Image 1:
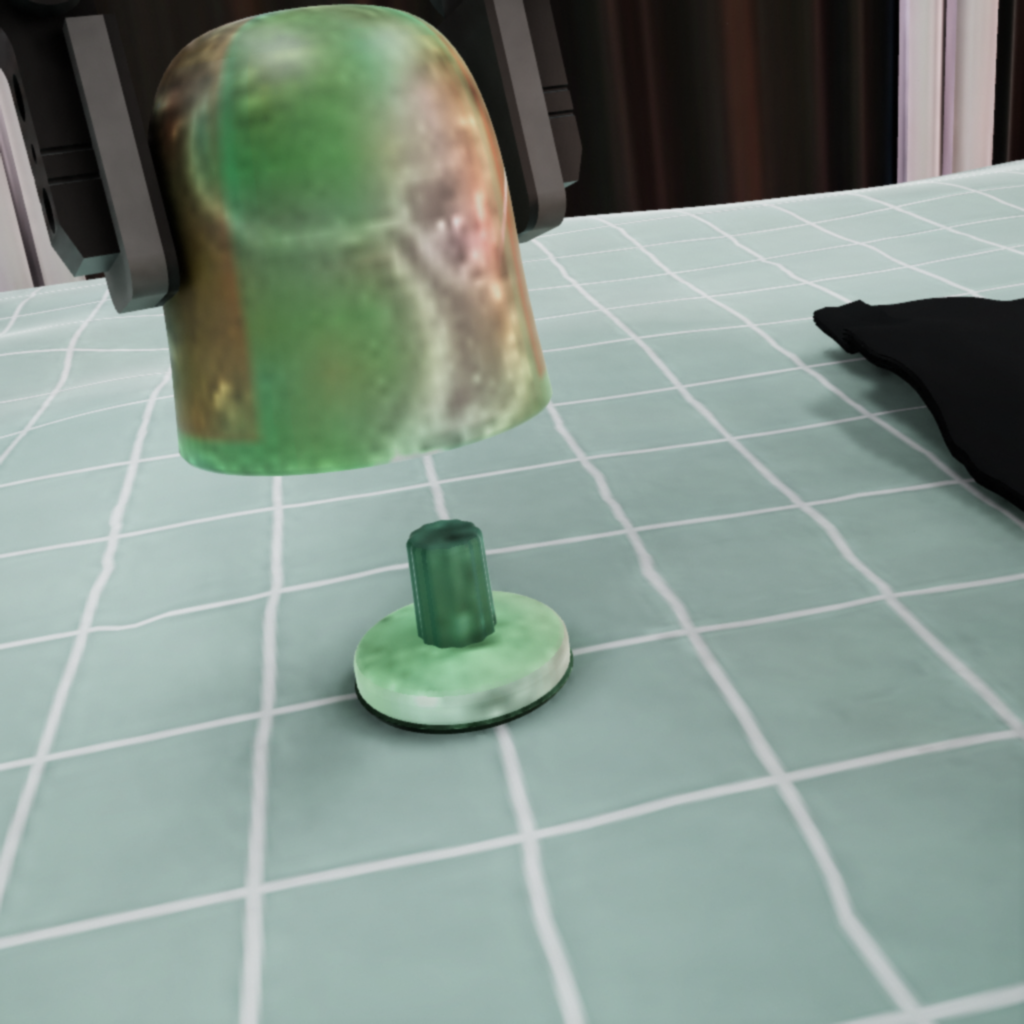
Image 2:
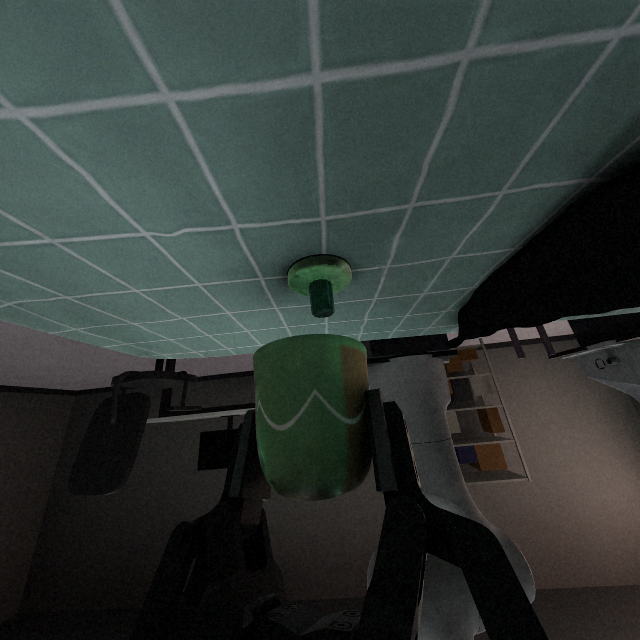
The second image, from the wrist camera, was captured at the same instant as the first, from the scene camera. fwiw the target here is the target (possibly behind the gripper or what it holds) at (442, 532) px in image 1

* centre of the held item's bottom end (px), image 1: [368, 422]
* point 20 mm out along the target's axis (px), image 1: [426, 423]
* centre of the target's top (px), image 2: [323, 314]
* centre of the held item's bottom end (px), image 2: [310, 355]
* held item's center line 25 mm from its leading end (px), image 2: [313, 403]
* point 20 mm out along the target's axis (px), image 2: [326, 348]
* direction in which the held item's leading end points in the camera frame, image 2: [-0.09, -0.89, 0.45]
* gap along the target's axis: 22 mm
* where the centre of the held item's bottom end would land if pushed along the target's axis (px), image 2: [307, 317]
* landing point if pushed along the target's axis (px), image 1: [389, 547]
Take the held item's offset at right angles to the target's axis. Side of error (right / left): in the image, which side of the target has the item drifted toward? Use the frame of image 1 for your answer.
Left
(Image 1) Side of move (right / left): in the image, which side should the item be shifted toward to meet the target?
Right
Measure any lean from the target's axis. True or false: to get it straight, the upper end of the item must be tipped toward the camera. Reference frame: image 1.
True
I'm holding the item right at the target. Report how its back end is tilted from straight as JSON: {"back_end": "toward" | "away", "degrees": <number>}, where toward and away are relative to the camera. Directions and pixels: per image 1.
{"back_end": "away", "degrees": 6}
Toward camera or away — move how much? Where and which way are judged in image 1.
3 mm away from the camera.
